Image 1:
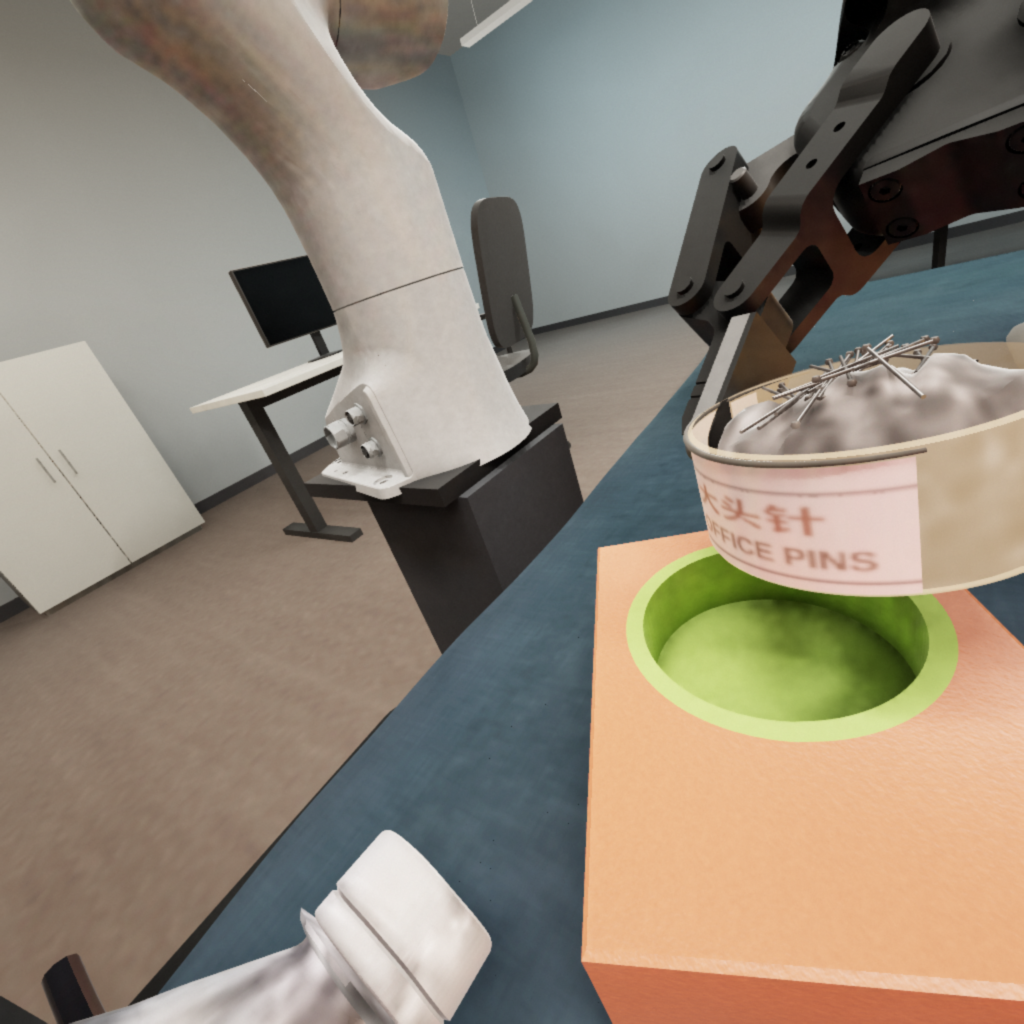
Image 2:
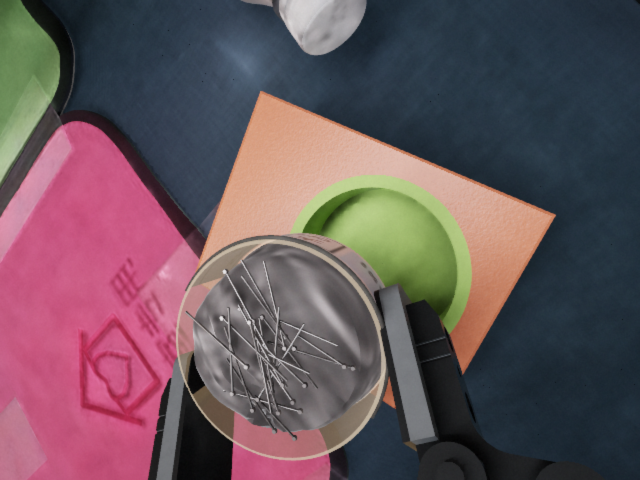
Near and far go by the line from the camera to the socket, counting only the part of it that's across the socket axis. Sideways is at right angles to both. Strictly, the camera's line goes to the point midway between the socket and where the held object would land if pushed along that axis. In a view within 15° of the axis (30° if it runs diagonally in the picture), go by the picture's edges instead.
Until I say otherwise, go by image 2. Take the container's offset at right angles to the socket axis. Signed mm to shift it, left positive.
-13.3 mm

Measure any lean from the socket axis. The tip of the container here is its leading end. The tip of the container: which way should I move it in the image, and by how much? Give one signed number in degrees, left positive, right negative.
-5.7°

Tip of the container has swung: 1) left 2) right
1

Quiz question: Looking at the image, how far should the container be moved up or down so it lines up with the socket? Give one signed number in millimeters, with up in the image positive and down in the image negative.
+13.4 mm

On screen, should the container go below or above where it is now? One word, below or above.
above

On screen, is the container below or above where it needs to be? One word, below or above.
below
